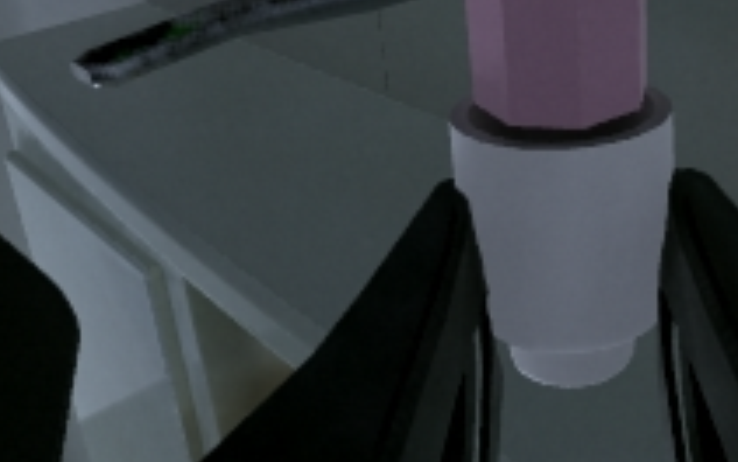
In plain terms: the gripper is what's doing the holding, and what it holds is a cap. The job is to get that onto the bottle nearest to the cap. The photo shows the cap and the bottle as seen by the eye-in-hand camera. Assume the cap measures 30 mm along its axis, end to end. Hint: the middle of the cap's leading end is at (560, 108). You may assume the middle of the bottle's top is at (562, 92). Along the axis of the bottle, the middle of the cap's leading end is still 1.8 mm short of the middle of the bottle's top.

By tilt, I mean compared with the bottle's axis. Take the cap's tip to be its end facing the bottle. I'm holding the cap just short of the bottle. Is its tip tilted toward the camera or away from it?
Away from the camera.
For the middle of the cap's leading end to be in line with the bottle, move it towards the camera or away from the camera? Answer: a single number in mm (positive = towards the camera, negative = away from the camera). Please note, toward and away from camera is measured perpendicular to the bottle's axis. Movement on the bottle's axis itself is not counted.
0.0
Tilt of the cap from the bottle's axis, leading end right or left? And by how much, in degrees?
0°
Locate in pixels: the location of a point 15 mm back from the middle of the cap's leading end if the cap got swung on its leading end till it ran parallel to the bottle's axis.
(566, 230)
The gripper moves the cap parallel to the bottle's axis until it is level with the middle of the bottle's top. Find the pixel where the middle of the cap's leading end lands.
(559, 92)
